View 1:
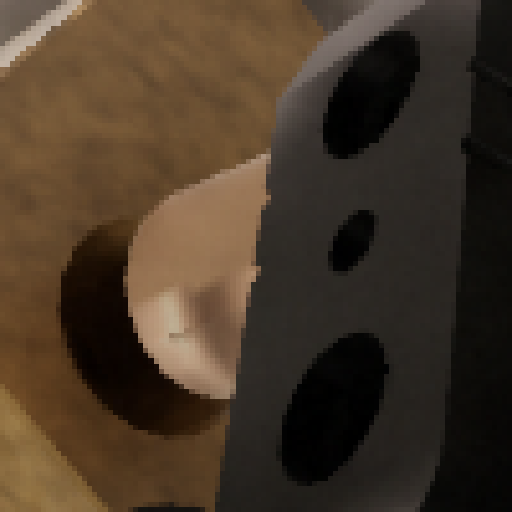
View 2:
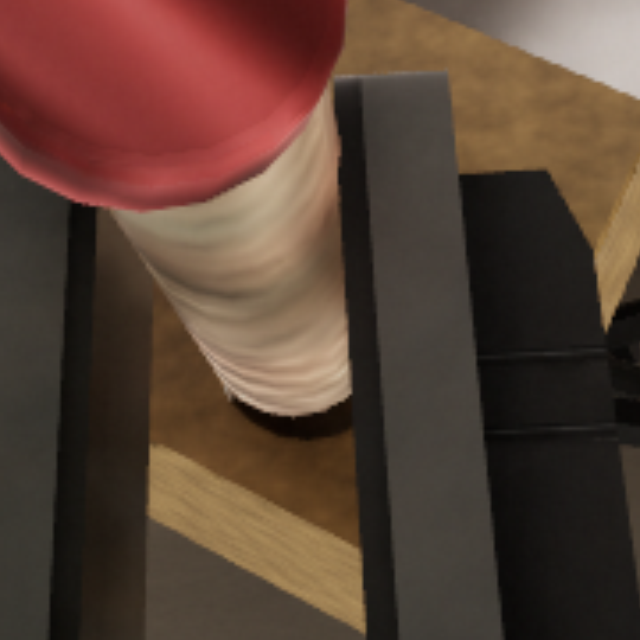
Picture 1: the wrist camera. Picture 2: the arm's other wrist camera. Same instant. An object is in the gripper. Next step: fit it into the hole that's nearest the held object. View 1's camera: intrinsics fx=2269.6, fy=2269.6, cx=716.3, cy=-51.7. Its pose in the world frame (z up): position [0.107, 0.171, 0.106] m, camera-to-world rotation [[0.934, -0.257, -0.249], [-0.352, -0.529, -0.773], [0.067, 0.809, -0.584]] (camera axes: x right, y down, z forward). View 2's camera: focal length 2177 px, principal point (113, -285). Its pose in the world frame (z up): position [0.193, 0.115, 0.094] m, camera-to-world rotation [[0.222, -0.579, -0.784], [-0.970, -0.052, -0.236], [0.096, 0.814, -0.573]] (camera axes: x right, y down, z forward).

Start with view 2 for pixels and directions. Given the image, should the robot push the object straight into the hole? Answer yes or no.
No. Swing the object's rear end 8° to the far side, pivoting on its leading end. Move the object 0.7 mm right and 0.5 mm to the far side. Then push it straight in.
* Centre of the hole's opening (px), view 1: (158, 325)
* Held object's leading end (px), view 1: (212, 295)
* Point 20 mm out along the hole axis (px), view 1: (359, 211)
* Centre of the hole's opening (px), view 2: (306, 344)
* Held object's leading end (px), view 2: (292, 326)
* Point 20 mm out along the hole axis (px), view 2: (285, 256)
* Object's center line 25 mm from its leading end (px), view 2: (263, 257)
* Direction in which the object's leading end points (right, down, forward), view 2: [0.15, 0.44, 0.89]
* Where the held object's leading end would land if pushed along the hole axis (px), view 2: (299, 353)
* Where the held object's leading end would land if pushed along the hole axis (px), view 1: (148, 330)
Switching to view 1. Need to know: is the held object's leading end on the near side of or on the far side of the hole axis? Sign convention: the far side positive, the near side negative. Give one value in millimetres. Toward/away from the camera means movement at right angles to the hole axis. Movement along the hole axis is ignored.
-0.9
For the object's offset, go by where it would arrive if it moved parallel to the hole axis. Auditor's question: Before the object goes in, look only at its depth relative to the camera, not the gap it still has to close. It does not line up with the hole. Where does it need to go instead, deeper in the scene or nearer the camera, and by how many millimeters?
Deeper in the scene, 0.9 mm
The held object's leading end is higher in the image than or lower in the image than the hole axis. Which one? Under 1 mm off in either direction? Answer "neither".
neither
